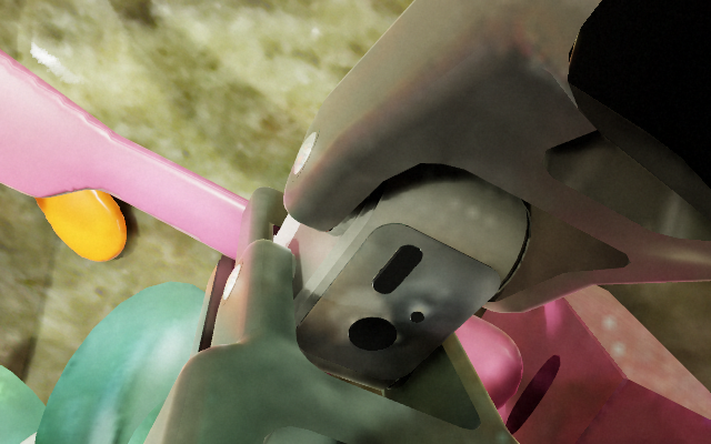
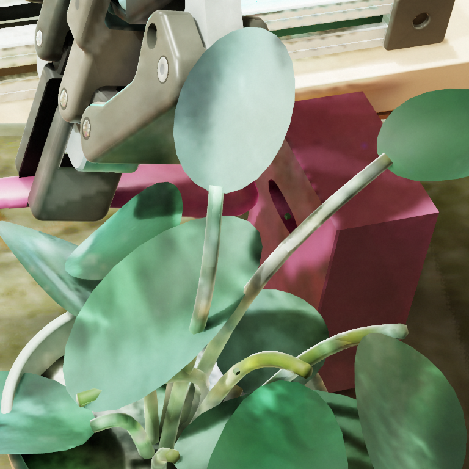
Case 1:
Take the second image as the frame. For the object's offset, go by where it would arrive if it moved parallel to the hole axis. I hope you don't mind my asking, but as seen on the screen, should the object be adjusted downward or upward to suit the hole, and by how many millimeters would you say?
Downward, 7.1 mm

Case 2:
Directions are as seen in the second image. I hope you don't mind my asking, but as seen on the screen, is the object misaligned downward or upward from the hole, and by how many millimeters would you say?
Upward, 7.1 mm

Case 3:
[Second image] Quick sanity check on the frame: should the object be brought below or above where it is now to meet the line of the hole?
Below

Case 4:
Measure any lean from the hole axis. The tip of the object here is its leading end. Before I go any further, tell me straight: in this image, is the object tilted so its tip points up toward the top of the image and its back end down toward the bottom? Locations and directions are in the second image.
No

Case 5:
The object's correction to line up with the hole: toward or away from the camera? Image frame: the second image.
Away

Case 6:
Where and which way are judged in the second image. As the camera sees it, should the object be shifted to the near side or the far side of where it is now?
the far side

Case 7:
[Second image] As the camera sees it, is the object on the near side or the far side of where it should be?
the near side
